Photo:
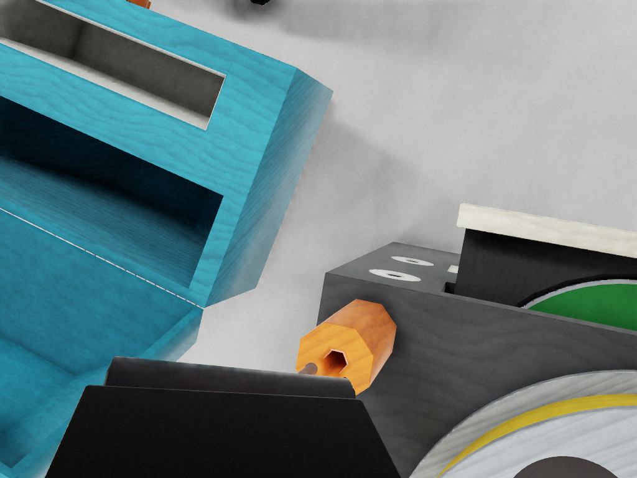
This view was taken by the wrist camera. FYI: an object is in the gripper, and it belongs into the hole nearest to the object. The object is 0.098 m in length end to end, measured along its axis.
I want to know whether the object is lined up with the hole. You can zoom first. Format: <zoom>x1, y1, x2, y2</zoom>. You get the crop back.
<zoom>280, 300, 390, 410</zoom>
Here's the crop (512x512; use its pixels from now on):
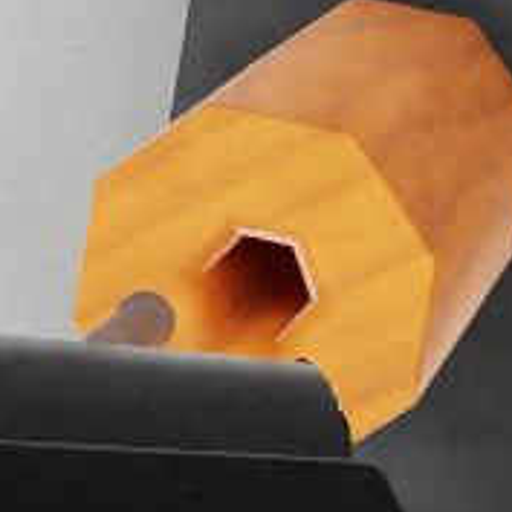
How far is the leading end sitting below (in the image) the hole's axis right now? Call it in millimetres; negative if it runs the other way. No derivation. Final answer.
-0.2
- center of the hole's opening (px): (251, 292)
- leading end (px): (154, 313)
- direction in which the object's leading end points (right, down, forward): [0.31, -0.08, 0.95]
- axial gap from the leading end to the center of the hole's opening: 7.2 mm
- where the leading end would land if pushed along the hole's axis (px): (185, 284)
